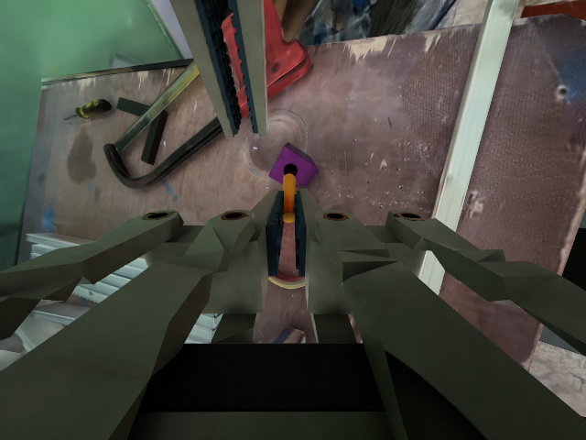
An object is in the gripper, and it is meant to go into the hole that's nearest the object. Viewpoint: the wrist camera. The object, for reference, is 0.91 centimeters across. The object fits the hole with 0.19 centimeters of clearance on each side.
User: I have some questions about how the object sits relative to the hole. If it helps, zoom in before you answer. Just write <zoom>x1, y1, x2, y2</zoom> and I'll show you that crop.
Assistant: <zoom>240, 130, 340, 230</zoom>
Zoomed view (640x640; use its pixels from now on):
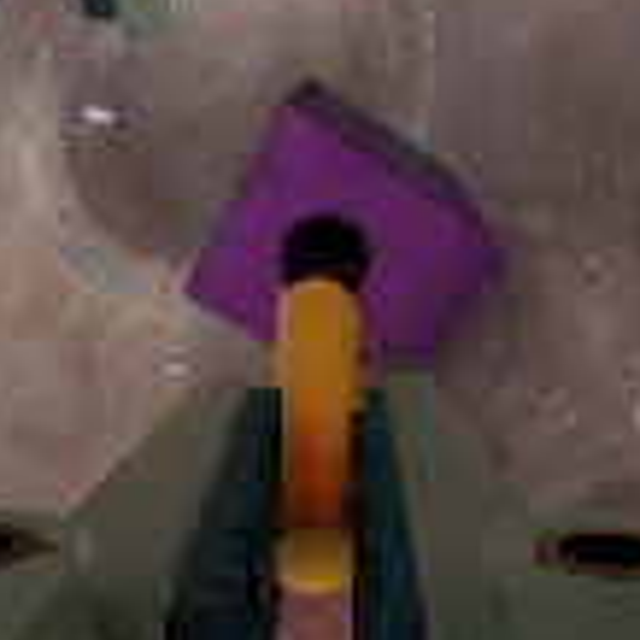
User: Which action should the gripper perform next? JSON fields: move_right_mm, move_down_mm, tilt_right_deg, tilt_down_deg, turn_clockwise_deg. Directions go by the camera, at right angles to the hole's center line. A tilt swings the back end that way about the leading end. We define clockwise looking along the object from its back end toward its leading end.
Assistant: {"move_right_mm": -1.3, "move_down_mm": 2.0, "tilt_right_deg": -4, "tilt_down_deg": -15, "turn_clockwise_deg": 0}
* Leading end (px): (317, 302)
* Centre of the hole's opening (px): (324, 260)
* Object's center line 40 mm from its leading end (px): (313, 533)
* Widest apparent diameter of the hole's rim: 94 px
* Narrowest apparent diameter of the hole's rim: 91 px
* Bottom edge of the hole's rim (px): (324, 306)
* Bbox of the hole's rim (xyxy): [279, 213, 370, 306]
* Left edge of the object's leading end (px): (283, 303)
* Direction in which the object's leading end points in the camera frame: [-0.01, -0.70, 0.71]
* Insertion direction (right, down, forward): [0.06, -0.49, 0.87]
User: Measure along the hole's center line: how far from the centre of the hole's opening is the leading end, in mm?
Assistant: Hard to tell when looking along the axis: roughly 26 to 43 mm. A side view would settle it.
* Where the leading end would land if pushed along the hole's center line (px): (333, 246)
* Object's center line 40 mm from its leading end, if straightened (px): (281, 429)
